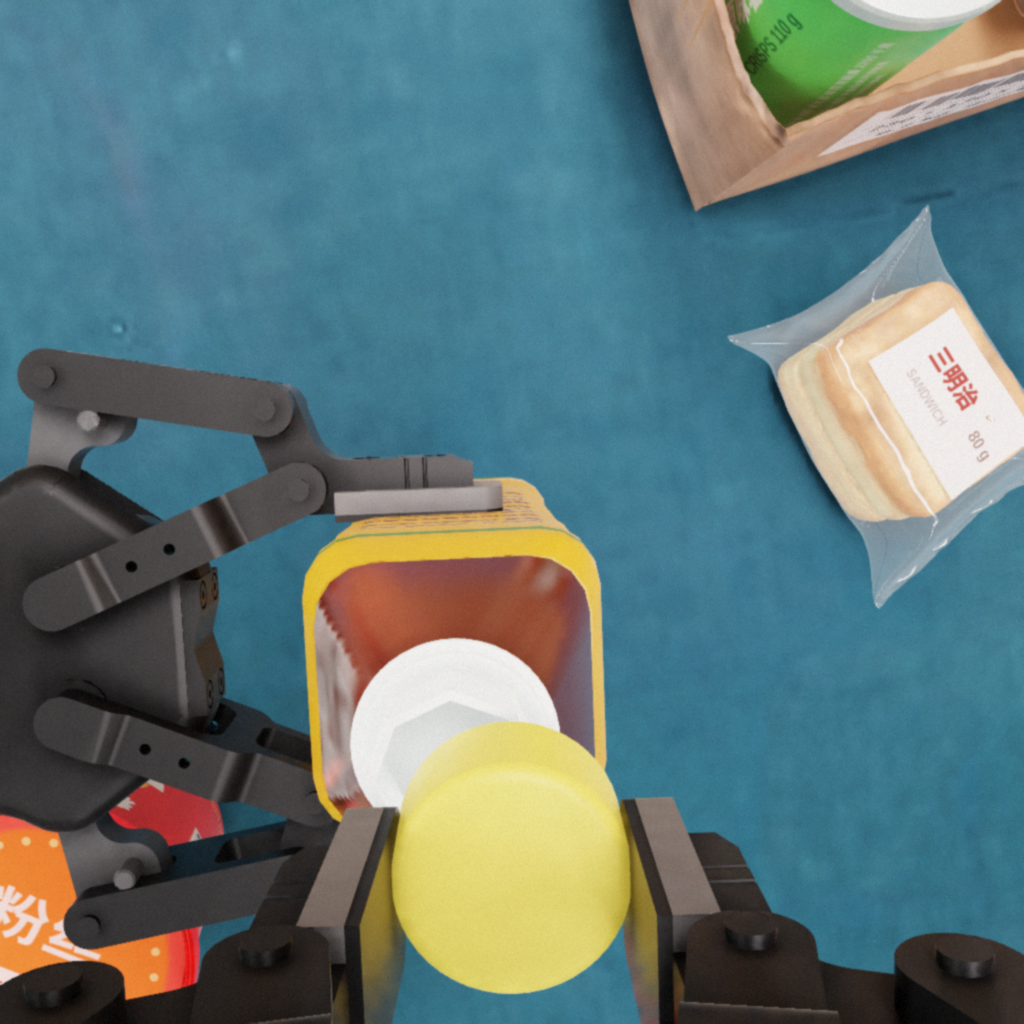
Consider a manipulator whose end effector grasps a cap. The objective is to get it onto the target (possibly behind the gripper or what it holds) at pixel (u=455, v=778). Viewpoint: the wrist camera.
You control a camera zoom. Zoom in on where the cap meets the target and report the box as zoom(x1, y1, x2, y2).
zoom(180, 494, 710, 1024)
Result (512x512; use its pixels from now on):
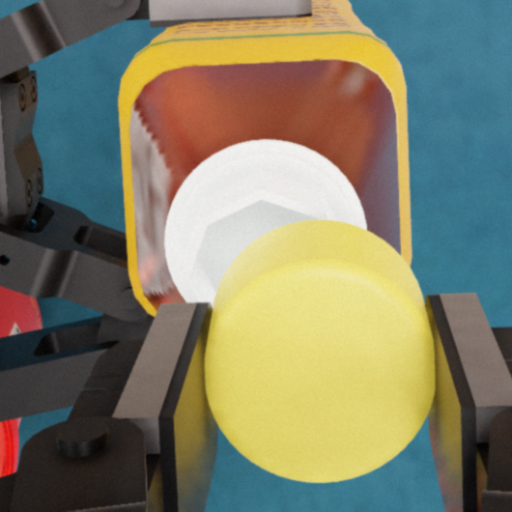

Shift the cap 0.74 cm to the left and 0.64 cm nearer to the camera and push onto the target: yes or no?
Yes. It's already straight, so go ahead.

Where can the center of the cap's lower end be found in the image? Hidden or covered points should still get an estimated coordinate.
[318, 323]

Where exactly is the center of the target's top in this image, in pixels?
[265, 275]

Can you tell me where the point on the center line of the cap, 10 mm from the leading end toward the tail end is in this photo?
[320, 352]

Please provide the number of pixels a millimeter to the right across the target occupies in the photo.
6.8

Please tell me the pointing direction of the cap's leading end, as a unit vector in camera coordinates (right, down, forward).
[-0.02, -0.13, 0.99]

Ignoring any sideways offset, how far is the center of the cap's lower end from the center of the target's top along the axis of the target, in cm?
0.34 cm

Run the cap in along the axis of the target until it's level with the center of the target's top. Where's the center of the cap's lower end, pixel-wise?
[317, 314]

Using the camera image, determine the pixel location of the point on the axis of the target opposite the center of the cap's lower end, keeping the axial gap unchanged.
[265, 282]
